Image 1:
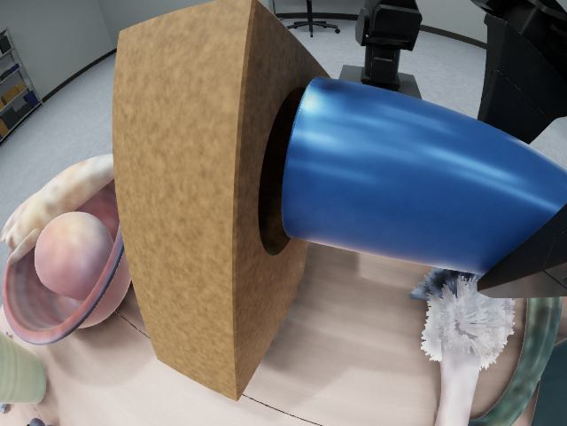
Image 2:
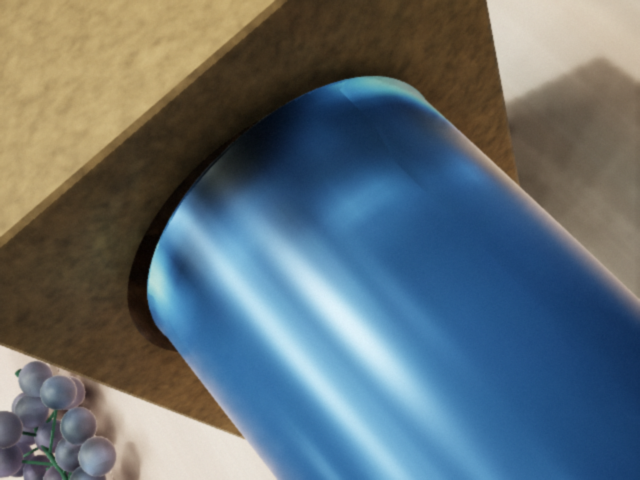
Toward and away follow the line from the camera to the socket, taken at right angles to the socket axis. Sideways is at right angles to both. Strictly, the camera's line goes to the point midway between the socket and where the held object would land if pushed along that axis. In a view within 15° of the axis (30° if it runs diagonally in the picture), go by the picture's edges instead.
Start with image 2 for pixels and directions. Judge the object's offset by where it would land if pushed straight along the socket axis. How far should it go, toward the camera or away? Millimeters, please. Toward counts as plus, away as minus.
-5.7 mm
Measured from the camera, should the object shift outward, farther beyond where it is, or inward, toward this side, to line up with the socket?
Outward
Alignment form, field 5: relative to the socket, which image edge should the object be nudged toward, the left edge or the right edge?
Left edge
